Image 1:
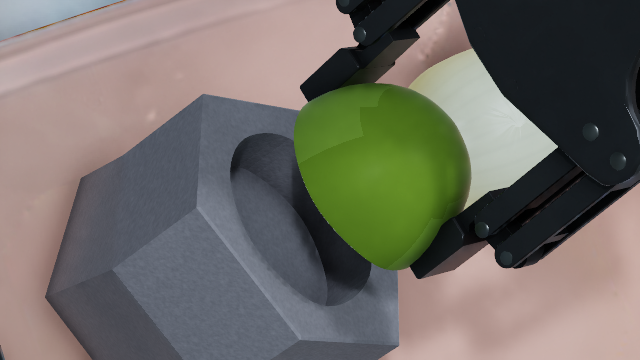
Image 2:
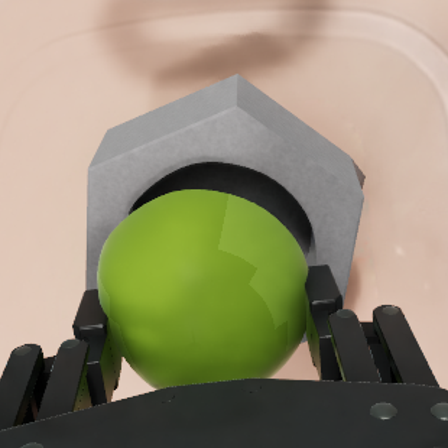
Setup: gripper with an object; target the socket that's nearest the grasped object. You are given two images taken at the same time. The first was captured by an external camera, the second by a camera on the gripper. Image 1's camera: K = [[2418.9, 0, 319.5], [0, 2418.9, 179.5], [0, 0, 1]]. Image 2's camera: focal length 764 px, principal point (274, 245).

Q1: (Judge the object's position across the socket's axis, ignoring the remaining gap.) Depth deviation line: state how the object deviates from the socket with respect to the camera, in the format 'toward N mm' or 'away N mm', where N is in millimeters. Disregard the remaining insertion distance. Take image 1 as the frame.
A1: toward 3 mm
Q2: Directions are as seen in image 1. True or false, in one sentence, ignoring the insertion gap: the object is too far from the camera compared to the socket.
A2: False, it is not too far from the camera.
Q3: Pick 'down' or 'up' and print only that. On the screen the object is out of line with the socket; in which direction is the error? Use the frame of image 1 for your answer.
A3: down
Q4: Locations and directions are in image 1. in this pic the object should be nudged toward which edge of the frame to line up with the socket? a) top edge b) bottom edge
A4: a
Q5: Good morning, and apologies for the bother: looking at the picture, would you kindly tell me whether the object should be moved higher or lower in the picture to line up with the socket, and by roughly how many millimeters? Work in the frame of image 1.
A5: Higher, by 2 mm
